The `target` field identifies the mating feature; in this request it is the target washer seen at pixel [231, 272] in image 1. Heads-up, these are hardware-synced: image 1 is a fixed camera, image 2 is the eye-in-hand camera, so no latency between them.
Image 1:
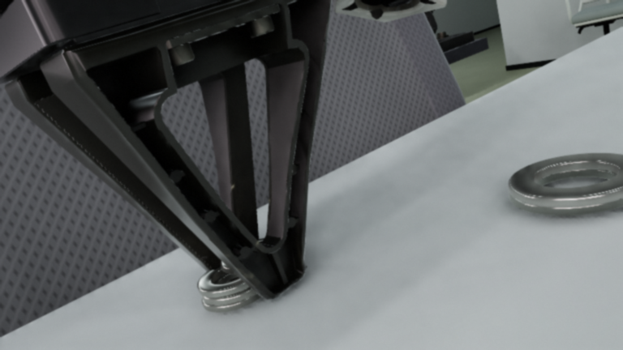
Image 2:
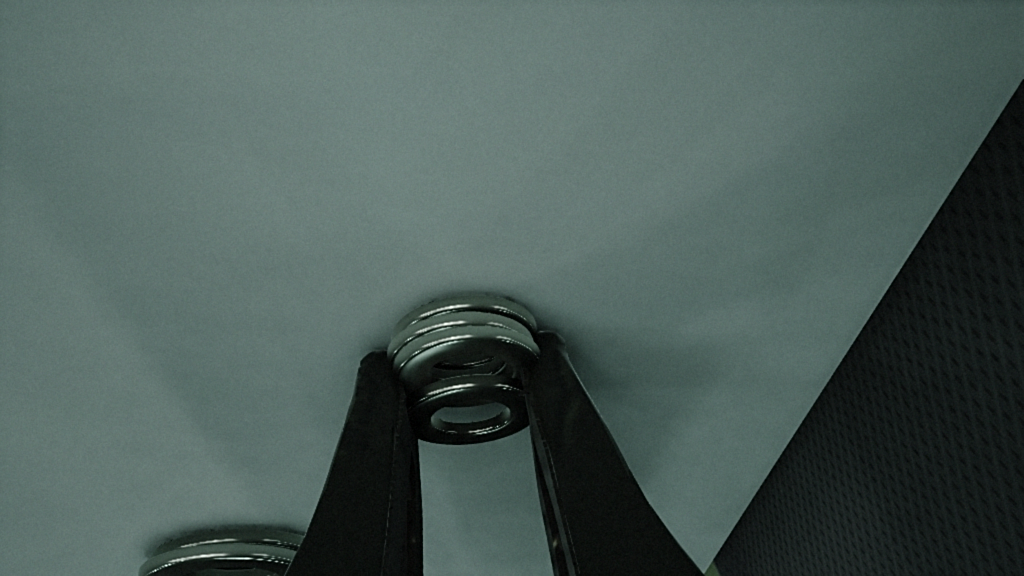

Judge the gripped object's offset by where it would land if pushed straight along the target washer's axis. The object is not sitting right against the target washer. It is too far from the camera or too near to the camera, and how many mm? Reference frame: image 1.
Too far from the camera, by 3 mm.
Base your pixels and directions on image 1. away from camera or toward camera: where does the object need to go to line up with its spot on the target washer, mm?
toward camera, 3 mm
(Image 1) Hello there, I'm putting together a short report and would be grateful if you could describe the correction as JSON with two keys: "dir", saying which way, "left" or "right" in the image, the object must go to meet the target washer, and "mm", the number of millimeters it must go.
{"dir": "left", "mm": 7}
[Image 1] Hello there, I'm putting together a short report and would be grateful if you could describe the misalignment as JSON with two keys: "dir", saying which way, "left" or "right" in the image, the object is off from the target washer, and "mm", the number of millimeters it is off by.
{"dir": "right", "mm": 7}
